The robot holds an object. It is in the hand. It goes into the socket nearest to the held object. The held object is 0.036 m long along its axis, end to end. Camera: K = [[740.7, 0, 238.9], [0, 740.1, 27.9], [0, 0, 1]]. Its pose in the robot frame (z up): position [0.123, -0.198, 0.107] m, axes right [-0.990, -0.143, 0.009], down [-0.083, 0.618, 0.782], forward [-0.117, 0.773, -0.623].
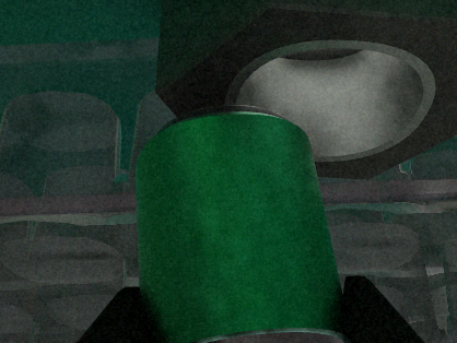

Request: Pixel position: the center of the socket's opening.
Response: x=327, y=108
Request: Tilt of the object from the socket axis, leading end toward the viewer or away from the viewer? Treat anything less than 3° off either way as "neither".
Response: neither
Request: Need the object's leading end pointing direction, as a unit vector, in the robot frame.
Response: [0.11, 0.04, -0.99]
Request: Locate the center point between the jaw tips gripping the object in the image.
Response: x=243, y=315
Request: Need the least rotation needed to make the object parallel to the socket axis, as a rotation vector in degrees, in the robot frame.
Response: [-3, 6, 0]
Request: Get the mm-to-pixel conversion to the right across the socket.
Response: 6.2
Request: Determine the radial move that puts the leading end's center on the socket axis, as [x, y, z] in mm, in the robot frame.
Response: [-16.5, -7.9, 0.0]
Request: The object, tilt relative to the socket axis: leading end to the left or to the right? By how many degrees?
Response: left, 7°
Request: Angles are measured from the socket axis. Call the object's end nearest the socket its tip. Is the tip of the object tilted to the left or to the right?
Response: The tip is tilted to the left.
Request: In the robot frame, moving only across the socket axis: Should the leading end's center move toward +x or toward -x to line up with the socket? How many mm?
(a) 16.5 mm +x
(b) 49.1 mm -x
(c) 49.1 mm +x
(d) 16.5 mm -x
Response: d
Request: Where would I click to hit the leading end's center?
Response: x=220, y=144
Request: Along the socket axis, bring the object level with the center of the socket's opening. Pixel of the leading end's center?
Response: x=220, y=126
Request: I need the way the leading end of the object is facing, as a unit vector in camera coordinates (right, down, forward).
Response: [-0.12, -0.76, 0.64]
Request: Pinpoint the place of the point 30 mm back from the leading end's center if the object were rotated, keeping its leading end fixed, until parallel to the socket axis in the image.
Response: x=218, y=332
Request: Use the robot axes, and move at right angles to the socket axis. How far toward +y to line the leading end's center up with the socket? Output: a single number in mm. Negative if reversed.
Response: -7.9
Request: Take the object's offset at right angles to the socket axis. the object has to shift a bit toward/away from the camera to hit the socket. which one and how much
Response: toward, 4.5 mm
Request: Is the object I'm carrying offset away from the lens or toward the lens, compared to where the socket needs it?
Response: It's offset away from the lens.
